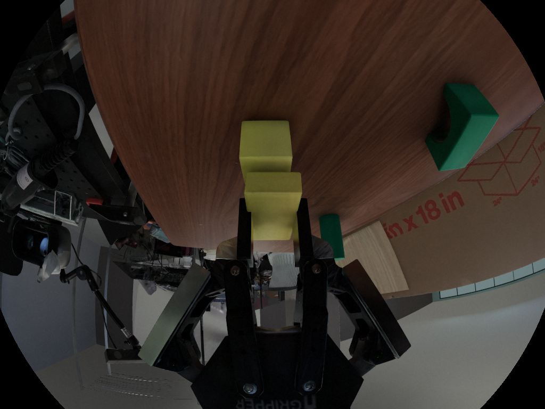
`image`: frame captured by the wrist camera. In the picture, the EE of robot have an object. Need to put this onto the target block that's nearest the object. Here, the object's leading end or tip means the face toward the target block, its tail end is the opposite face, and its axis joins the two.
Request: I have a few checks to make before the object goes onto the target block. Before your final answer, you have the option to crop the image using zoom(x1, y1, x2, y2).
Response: zoom(220, 130, 330, 240)
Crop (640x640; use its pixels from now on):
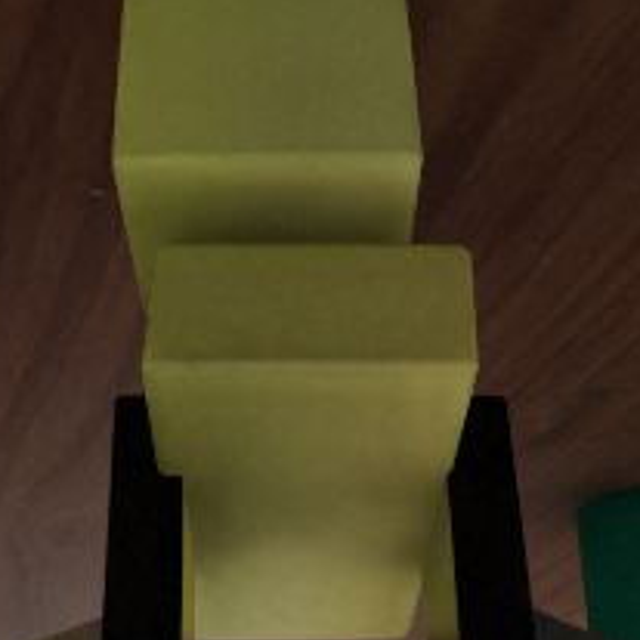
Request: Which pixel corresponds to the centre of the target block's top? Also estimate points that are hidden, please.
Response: (270,250)
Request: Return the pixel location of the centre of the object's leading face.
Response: (306,418)
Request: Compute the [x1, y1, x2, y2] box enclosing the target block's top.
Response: [108, 159, 431, 326]
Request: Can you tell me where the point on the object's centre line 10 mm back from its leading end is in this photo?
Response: (308,496)
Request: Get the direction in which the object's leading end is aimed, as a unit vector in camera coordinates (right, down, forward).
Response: [-0.02, -0.85, 0.53]
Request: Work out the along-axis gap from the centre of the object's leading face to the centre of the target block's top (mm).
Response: 9
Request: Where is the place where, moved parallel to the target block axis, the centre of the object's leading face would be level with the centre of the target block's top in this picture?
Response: (303,347)
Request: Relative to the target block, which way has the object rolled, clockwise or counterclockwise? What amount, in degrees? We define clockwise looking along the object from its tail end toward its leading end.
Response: 0°
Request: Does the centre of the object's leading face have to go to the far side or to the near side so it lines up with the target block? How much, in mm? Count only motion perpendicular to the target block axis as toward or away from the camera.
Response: 21 mm to the near side
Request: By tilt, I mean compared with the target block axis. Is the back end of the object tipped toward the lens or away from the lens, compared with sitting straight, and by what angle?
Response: Toward the lens, 8°
